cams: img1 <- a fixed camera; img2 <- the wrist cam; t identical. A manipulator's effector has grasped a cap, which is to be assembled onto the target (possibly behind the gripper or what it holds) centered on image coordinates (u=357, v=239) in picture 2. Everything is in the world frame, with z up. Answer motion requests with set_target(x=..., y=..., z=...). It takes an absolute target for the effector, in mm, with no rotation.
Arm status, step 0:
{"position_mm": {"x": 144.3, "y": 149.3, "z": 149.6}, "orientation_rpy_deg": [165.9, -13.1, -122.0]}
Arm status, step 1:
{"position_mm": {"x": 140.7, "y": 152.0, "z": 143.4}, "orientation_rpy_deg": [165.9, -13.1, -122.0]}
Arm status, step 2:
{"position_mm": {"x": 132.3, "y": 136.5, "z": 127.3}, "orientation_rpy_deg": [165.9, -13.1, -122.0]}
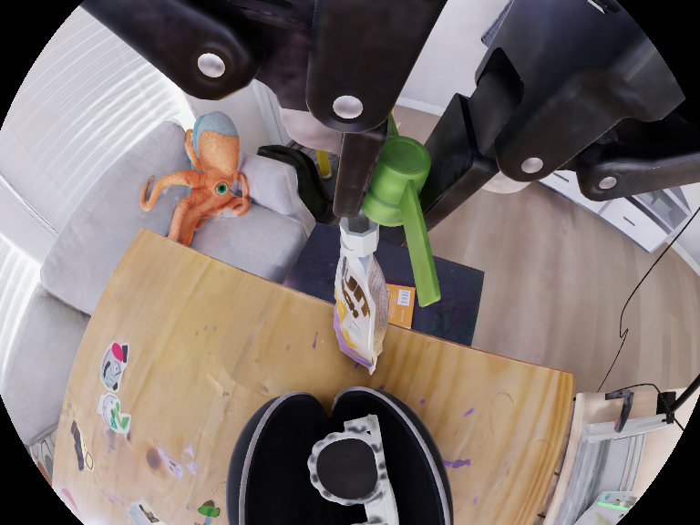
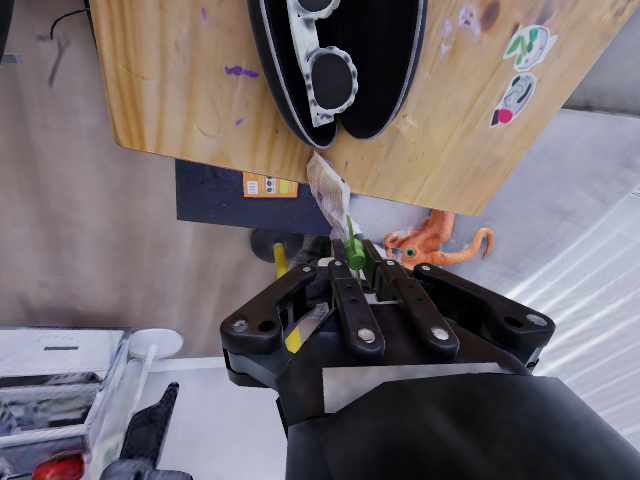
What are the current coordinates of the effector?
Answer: {"x": 132.3, "y": 136.5, "z": 127.3}
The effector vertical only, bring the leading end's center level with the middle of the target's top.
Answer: set_target(x=132.3, y=136.5, z=119.5)
